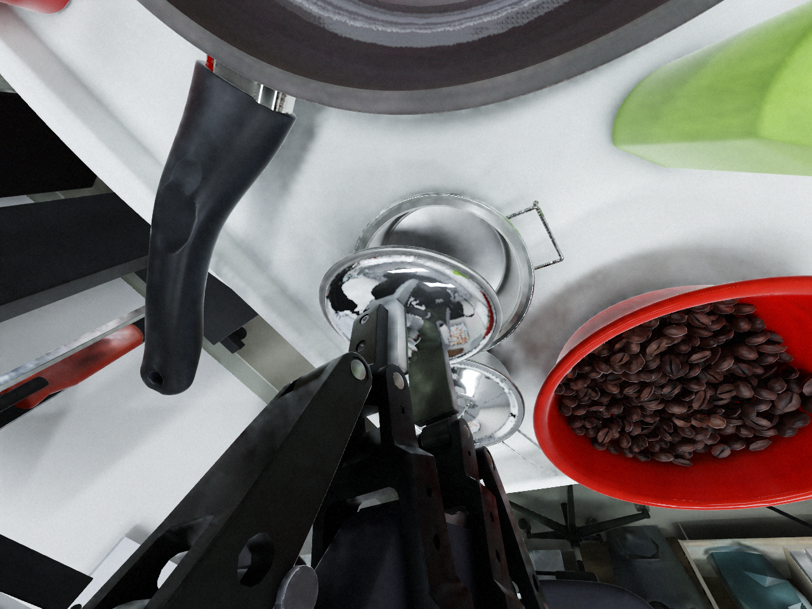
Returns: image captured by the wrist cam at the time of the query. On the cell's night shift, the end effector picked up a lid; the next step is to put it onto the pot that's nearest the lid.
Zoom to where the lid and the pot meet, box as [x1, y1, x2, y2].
[220, 50, 670, 500]
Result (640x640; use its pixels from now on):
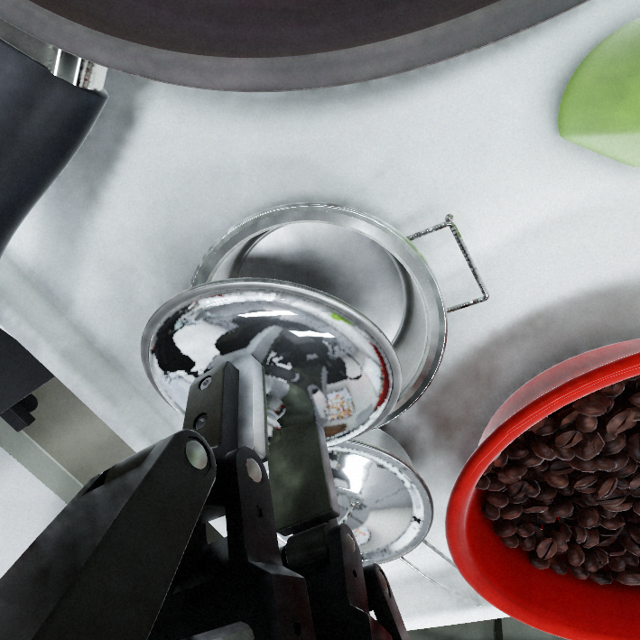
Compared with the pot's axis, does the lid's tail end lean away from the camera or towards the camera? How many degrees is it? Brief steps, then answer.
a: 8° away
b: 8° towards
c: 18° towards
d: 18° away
If it were straight, the lid would be seen about 35° from end-on
It's seen about 53° from end-on
Its tail end leans 53 - 35 = 18° away from the camera, so its leading end points towards the camera
Final answer: d
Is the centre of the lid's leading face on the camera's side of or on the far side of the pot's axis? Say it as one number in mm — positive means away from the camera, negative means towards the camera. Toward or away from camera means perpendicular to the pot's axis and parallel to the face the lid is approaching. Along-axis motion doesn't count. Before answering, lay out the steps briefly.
Leading end at (267, 380), pot at (307, 340)
Gap along the axis ≈ 16.9 mm
Pushed straight on, it lands at (275, 358)
Its miss has a component of 26.0 px away from the camera
Scale that way ≈ 2.16 px/mm
Offset = 26.0 / 2.16 = 12.0 mm
Final answer: 12.0
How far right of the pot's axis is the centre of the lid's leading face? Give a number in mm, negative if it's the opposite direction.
-10.0
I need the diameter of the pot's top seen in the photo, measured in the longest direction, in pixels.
264
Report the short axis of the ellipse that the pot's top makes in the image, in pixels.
235
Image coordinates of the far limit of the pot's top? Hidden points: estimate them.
(276, 433)
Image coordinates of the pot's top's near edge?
(351, 206)
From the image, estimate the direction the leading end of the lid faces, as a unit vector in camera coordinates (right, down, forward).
[0.15, -0.75, 0.64]
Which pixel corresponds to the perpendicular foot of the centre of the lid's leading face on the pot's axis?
(301, 362)
